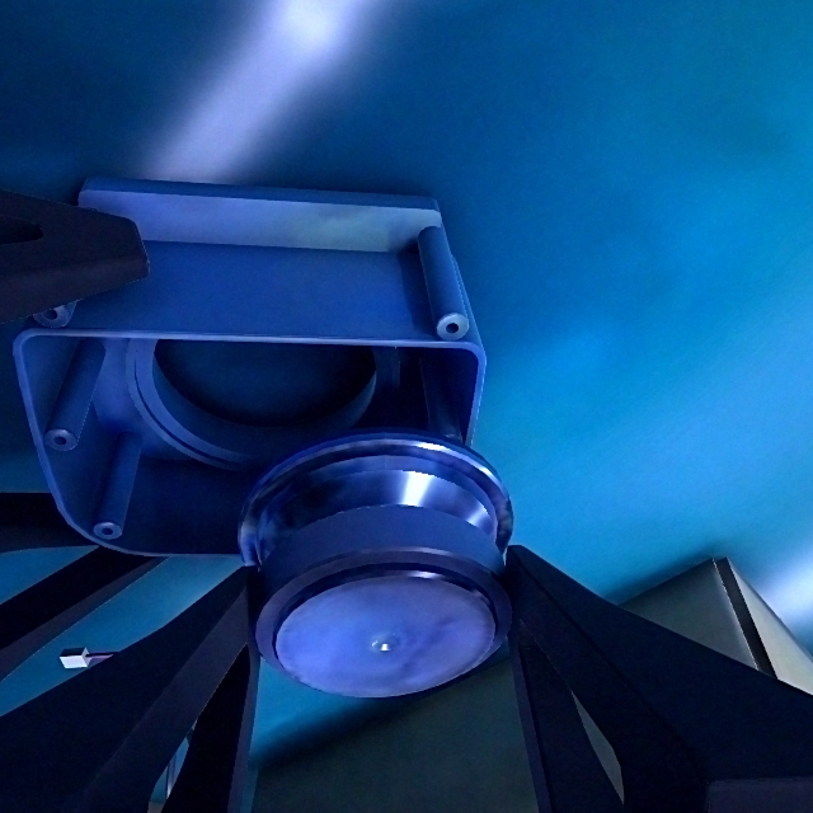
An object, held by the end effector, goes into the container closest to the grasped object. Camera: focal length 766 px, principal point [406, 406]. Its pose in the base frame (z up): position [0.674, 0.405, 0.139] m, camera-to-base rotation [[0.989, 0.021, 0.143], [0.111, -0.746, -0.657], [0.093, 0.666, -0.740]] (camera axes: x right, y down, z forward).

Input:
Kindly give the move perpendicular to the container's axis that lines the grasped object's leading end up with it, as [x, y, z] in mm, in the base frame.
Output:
[-22.3, 10.3, 0.0]

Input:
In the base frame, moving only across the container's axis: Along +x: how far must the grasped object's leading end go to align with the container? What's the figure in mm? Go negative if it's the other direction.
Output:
-22

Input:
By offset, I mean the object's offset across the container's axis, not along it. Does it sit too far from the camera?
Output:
Yes.

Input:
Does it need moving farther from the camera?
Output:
No.

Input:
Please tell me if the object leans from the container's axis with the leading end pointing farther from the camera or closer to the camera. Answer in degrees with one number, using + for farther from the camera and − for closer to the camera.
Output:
0

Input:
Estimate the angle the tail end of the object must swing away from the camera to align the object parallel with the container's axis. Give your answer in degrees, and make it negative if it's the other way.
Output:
0

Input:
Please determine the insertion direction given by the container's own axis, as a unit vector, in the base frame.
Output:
[0.00, 0.00, -1.00]

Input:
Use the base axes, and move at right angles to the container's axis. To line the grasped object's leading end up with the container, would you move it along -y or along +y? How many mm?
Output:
+y, 10 mm
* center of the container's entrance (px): [261, 461]
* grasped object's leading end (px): [376, 524]
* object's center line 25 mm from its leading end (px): [386, 636]
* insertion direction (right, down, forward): [-0.09, -0.67, 0.74]
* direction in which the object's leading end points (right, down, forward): [-0.10, -0.66, 0.74]
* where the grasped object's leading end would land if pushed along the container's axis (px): [374, 497]
